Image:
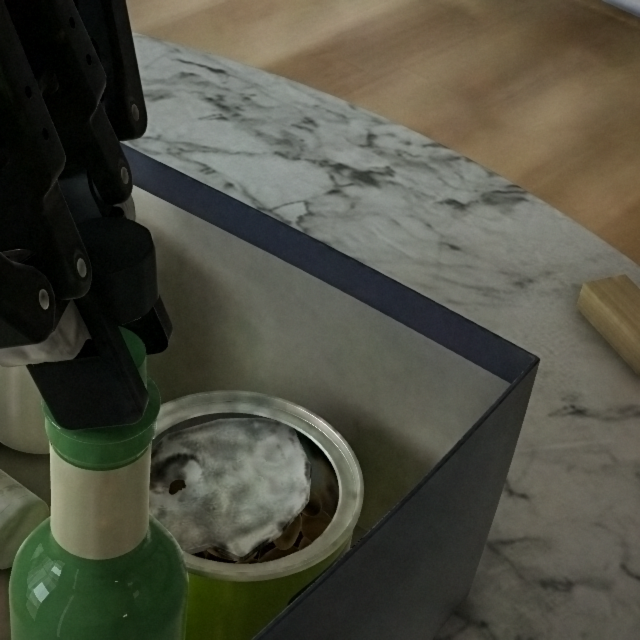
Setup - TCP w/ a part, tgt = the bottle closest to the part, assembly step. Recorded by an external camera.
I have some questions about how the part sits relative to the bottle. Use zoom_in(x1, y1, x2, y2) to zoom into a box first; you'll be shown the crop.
zoom_in(0, 200, 220, 420)
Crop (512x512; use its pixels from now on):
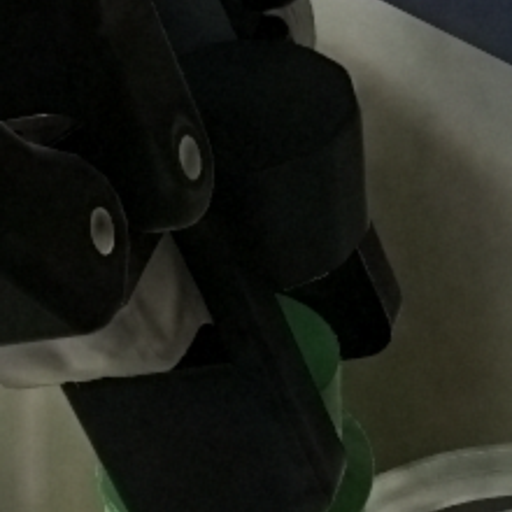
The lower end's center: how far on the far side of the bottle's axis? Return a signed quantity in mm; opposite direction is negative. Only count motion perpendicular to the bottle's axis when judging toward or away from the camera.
1.3
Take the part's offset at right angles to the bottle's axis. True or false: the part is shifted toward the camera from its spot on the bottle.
False
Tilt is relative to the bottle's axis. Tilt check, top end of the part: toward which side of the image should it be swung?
Right
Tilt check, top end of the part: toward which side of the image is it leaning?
Left
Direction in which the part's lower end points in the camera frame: [-0.01, 0.78, 0.62]
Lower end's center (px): x=252, y=227
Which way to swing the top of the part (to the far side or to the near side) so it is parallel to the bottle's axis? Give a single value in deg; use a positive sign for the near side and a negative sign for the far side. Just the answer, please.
1
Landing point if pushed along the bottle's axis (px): x=250, y=342
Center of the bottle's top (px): x=238, y=351
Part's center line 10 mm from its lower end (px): x=242, y=143
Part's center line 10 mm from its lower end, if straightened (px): x=253, y=144
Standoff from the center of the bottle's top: 14.6 mm
